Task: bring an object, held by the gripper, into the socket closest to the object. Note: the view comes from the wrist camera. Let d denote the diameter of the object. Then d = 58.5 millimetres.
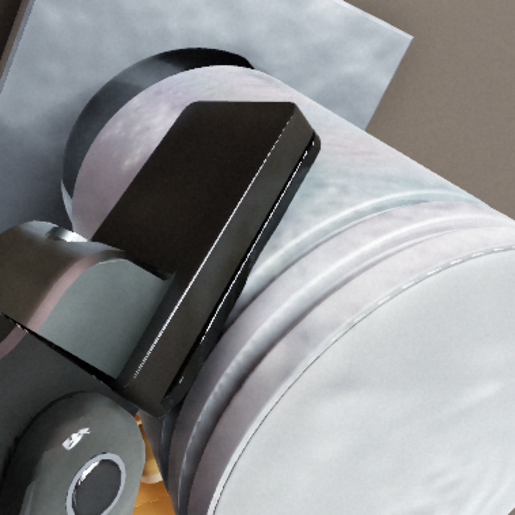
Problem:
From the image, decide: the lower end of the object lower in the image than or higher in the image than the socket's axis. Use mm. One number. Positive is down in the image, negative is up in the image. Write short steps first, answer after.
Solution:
Leading end at (206, 194), socket at (189, 170)
Gap along the axis ≈ 13.4 mm
Pushed straight in, it lands at (189, 169)
Its miss has a component of 1.2 px up in the image
Scale that way ≈ 3.77 px/mm
Offset = 1.2 / 3.77 = 0.3 mm
=> -0.3
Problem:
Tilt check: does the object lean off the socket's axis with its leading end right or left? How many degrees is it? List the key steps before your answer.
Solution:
Leading end at (206, 194)
50 mm back along its center line: (341, 354)
If it were straight, that would be at (314, 354)
The difference has a component of 29.4 px right
At about 6.44 px/mm, that's 29.4 / 6.44 = 4.6 mm
Its back end leans asin(4.6 / 50) = 5° that way, so its leading end points left
=> left, 5 degrees
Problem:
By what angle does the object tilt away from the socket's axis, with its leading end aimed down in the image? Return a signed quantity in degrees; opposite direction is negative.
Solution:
-2
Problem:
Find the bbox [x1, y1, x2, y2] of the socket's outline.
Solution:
[61, 47, 302, 277]
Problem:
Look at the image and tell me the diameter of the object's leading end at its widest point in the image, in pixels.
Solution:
270 px
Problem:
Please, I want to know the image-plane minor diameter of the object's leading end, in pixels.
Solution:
216 px
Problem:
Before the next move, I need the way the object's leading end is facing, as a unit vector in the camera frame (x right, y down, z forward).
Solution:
[-0.40, -0.37, 0.84]
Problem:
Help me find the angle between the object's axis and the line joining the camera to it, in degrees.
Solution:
37 degrees
